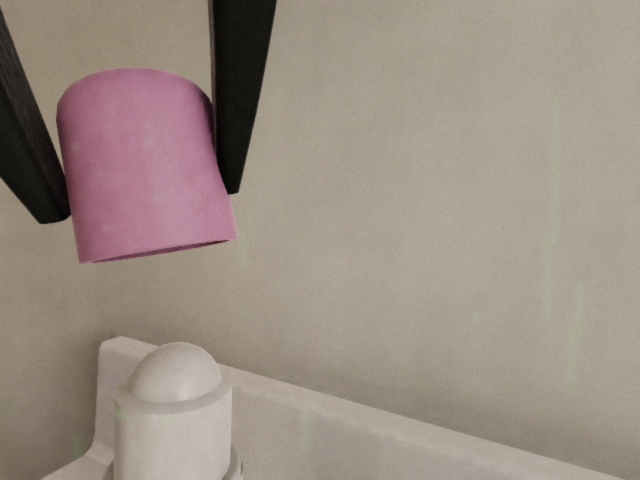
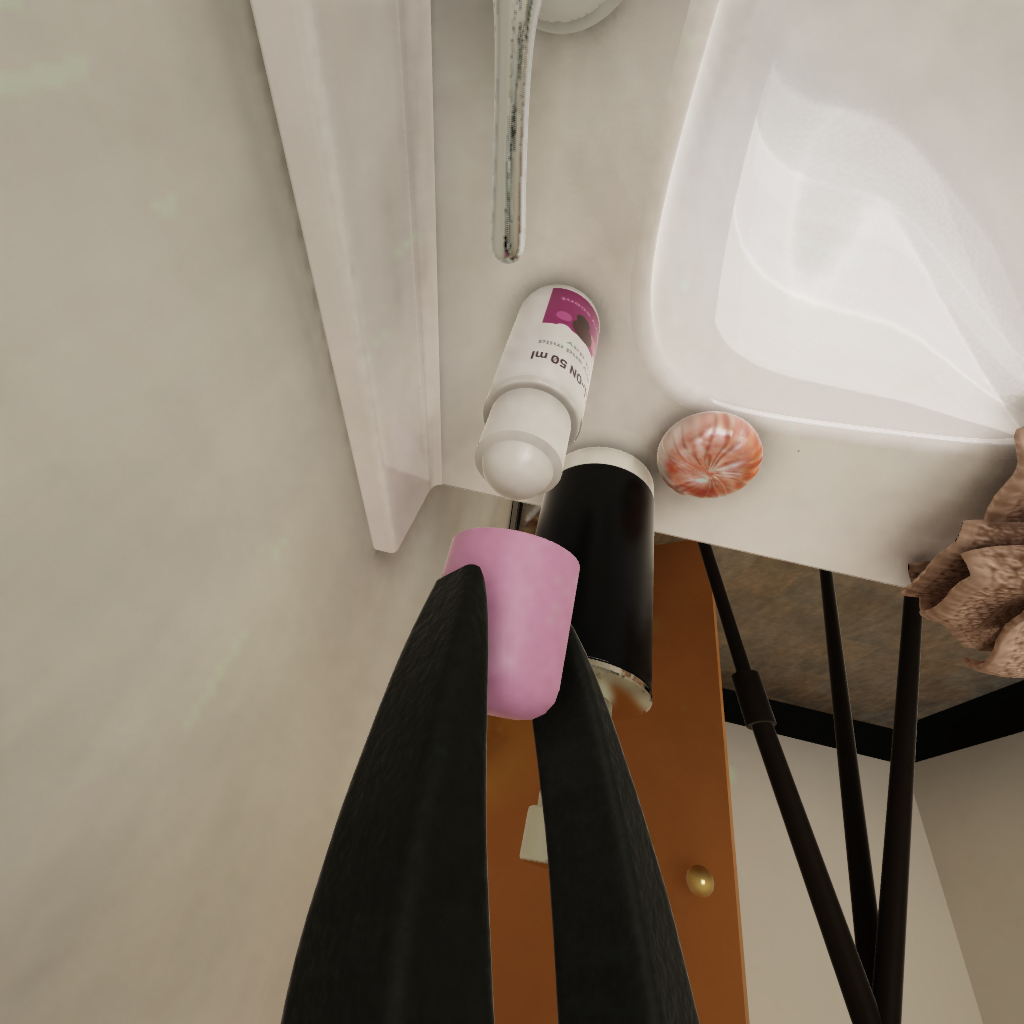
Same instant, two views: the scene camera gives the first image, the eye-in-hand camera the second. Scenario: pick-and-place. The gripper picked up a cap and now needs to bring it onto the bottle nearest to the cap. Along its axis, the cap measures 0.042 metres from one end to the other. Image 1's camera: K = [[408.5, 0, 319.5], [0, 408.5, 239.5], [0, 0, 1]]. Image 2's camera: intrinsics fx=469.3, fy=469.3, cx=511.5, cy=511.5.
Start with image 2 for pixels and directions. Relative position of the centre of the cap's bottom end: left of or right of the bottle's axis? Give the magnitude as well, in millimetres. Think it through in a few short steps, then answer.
Leading end at (515, 556), bottle at (511, 489)
Gap along the axis ≈ 26.7 mm
Pushed straight on, it lands at (532, 489)
Its miss has a component of 20.1 px right
Scale that way ≈ 3.11 px/mm
Offset = 20.1 / 3.11 = 6.5 mm
So: 6.5 mm right
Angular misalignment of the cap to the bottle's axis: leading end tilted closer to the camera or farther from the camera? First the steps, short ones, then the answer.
If it were straight, the cap would be seen about 56° from end-on
It's seen about 69° from end-on
Its back end leans 69 - 56 = 13° farther from the camera, so its leading end points closer to the camera
So: Closer
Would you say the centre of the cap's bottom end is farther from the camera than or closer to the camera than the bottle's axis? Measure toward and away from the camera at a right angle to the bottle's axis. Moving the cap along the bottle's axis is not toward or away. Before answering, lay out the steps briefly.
Image 2: leading end at (515, 556), bottle at (511, 489)
Image 1: leading end at (164, 251), bottle at (176, 345)
Let g be the gap along the axis, d the offset away from image 2's camera, and s the offset to the right in image 2
s ≈ 6.5 mm
In image 2 it looks 17.9 mm out along the axis: 0.74 g + 0.67 d - 0.02 s = 17.9
In image 1 it looks -3.1 mm across the axis (right is positive): -0.65 d - 0.76 s = -3.1
Solving: g = 26.9 mm, d = -2.8 mm
So: Closer
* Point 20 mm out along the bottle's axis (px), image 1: (177, 272)
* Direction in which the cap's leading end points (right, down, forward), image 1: [0.17, 0.99, 0.00]
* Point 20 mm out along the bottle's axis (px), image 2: (497, 537)
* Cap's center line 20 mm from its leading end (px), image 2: (499, 625)
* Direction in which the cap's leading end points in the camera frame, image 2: [0.21, -0.88, 0.43]
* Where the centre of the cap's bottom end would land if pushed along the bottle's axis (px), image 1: (162, 355)
